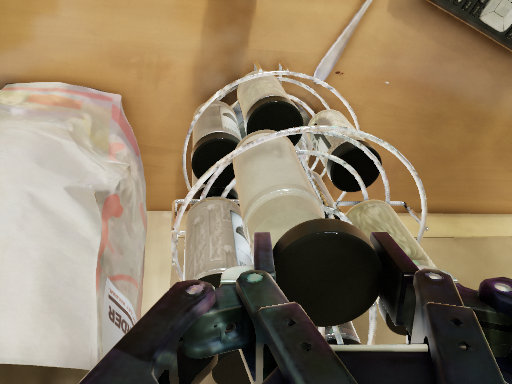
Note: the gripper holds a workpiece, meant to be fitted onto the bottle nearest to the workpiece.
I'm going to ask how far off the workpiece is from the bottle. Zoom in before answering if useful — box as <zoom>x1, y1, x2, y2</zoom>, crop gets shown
<zoom>170, 110, 440, 380</zoom>
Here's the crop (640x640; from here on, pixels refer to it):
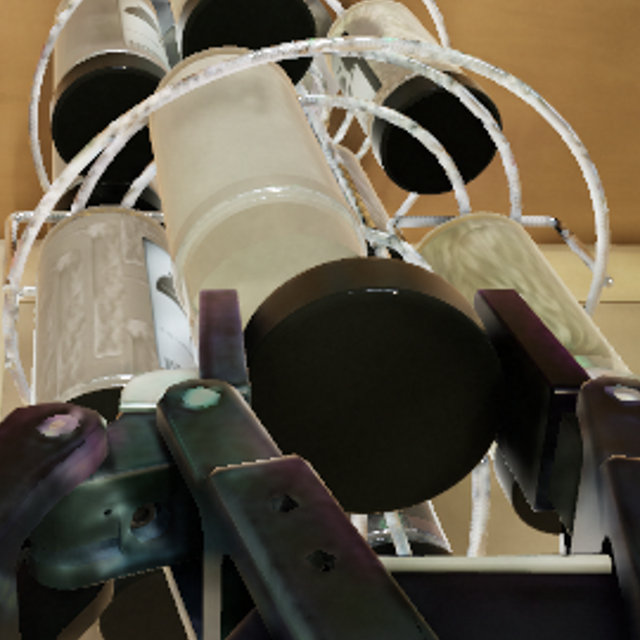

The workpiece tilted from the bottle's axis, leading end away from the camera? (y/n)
Yes

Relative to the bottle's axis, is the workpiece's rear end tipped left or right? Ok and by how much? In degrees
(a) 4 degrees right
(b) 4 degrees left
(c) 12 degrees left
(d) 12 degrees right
b

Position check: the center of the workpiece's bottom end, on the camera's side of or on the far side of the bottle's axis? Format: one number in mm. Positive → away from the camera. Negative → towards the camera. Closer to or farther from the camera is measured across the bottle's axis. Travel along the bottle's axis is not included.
-3.5

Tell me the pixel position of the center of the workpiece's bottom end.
(360, 369)

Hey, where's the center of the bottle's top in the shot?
(272, 273)

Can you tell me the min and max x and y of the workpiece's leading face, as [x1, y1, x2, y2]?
[234, 255, 487, 471]

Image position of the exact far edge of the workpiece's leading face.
(392, 466)

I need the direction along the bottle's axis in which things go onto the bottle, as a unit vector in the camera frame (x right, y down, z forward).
[-0.13, -0.53, 0.84]

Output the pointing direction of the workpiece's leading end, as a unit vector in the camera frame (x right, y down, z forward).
[0.01, -0.37, 0.93]

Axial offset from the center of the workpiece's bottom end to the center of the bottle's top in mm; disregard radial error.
38.0 mm

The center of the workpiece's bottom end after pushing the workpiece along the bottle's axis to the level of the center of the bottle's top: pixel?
(311, 246)

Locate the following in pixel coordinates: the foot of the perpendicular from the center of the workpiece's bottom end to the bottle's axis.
(313, 399)
